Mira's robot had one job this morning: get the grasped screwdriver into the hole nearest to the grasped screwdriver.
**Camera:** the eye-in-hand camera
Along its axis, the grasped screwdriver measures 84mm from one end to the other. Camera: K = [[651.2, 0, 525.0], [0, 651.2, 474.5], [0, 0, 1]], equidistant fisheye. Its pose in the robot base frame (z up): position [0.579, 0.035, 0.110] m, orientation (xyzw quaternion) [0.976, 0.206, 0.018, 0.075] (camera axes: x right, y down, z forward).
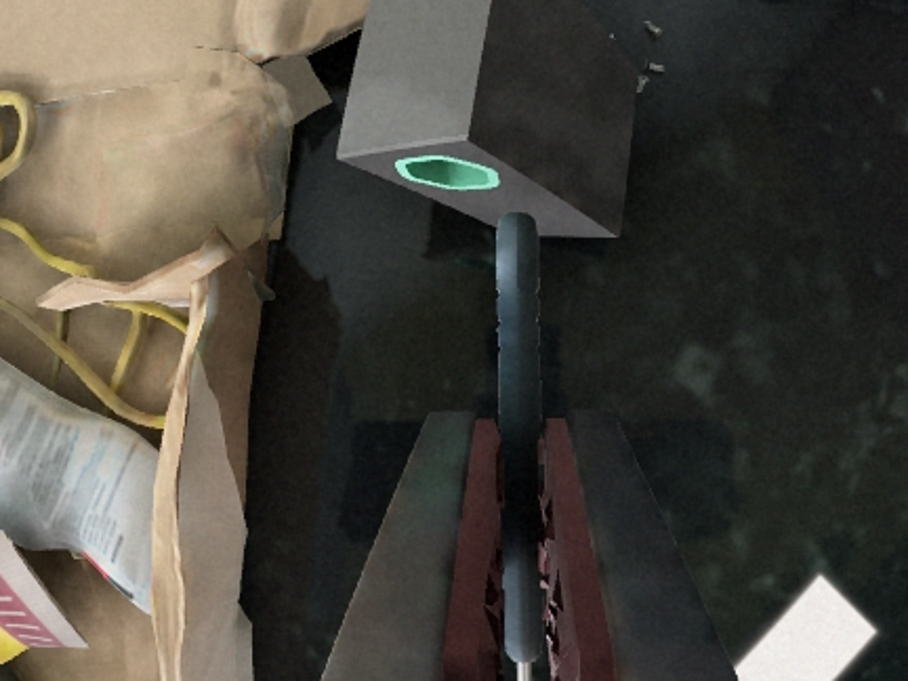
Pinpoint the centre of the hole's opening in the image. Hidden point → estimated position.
(447, 173)
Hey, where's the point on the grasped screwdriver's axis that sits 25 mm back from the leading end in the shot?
(519, 433)
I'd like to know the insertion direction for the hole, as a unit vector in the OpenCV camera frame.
[0.13, -0.98, -0.15]
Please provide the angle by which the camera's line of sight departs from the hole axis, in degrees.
73
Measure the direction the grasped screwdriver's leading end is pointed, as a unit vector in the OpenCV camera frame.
[-0.01, -0.99, -0.12]
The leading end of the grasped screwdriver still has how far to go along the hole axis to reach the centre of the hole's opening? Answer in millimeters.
5.2 mm
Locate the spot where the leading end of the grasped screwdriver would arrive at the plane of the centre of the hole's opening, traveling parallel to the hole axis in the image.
(522, 173)
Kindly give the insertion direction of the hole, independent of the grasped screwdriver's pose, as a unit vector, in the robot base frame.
[-0.29, 0.96, 0.00]
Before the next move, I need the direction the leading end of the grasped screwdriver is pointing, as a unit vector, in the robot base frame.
[-0.42, 0.91, -0.03]
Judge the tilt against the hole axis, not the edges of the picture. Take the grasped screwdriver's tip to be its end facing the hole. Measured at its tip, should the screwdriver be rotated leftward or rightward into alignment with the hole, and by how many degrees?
Rightward, 8°
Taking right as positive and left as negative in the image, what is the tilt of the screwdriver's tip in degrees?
-8°
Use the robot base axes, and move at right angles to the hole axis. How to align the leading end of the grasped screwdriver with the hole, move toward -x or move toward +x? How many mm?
8.8 mm -x
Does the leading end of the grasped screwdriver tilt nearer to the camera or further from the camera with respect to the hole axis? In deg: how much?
3° further
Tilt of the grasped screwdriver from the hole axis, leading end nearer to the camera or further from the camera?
further
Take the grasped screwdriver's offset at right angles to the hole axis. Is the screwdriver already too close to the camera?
Yes
